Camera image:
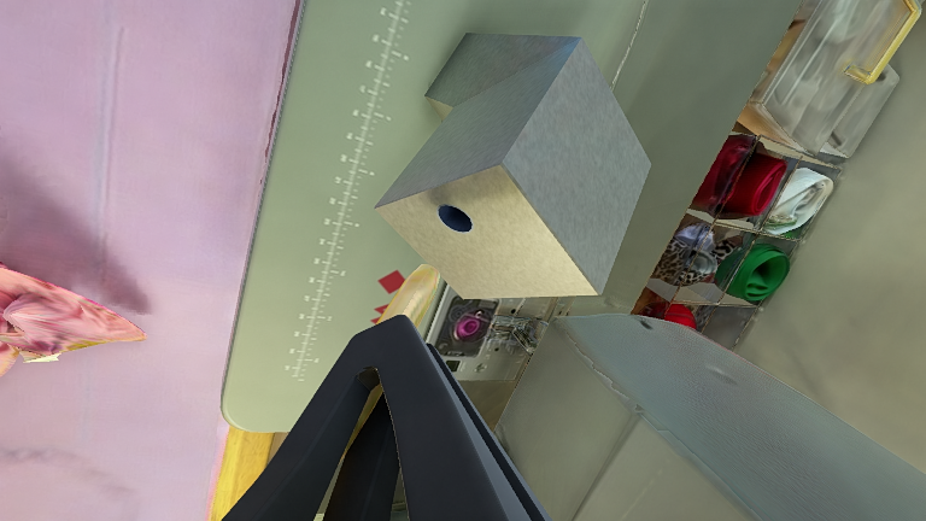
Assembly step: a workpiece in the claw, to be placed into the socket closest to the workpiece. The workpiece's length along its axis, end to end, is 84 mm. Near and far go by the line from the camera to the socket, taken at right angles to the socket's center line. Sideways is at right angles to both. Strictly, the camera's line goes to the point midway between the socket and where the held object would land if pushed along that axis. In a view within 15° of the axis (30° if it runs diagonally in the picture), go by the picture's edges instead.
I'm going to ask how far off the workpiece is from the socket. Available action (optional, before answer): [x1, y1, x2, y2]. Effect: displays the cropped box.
[340, 170, 520, 350]
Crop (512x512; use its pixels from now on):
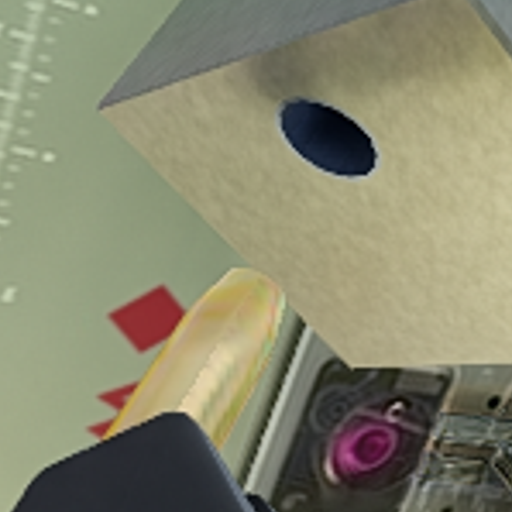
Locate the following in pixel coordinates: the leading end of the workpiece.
(260, 282)
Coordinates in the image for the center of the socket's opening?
(327, 140)
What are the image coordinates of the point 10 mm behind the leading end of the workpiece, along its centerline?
(210, 365)
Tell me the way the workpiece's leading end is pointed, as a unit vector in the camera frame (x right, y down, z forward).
[0.42, -0.74, 0.53]
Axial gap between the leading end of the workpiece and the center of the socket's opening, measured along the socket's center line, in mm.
15 mm
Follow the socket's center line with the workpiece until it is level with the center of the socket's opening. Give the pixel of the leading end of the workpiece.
(332, 171)
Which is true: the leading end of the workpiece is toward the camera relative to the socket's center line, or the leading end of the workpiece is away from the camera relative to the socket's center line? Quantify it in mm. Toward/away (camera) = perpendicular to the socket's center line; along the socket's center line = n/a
4 mm away
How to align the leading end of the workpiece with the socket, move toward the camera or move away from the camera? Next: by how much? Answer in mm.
4 mm toward
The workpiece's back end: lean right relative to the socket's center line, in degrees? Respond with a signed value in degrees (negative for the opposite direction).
1
